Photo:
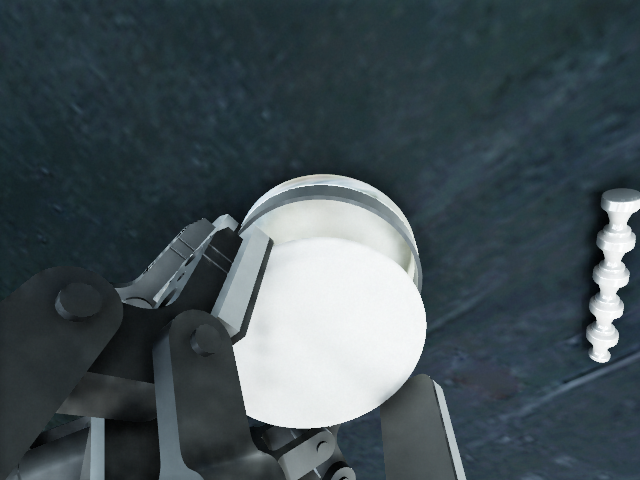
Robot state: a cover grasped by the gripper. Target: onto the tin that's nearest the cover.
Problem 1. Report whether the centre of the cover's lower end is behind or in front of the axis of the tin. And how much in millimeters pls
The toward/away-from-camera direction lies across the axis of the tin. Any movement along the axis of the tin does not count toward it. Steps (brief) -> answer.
Leading end at (315, 340), tin at (322, 285)
Gap along the axis ≈ 22.4 mm
Pushed straight on, it lands at (320, 296)
Its miss has a component of 10.9 px away from the viewer
Scale that way ≈ 2.08 px/mm
Offset = 10.9 / 2.08 = 5.2 mm
So: behind, 5.2 mm

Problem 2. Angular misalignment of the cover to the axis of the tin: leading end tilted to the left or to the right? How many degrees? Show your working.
Leading end at (315, 340)
10 mm back along its center line: (319, 360)
If it were straight, that would be at (313, 364)
The difference has a component of 5.9 px to the right
At about 3.29 px/mm, that's 5.9 / 3.29 = 1.8 mm
Its back end leans asin(1.8 / 10) = 10° that way, so its leading end points to the left
So: left, 10 degrees

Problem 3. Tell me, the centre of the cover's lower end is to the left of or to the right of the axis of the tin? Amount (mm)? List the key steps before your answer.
Leading end at (315, 340), tin at (322, 285)
Gap along the axis ≈ 22.4 mm
Pushed straight on, it lands at (320, 296)
Its miss has a component of 0.4 px to the left
Scale that way ≈ 2.65 px/mm
Offset = 0.4 / 2.65 = 0.2 mm
So: left, 0.2 mm

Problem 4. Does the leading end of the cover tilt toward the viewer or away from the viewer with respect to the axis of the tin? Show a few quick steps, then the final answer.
Leading end at (315, 340)
10 mm back along its center line: (319, 360)
If it were straight, that would be at (313, 364)
The difference has a component of 3.7 px toward the viewer
At about 2.25 px/mm, that's 3.7 / 2.25 = 1.6 mm
Its back end leans asin(1.6 / 10) = 9° that way, so its leading end points away from the viewer
So: away
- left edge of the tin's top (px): (225, 274)
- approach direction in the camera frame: [0.08, -0.51, 0.86]
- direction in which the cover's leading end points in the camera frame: [-0.12, -0.37, 0.92]
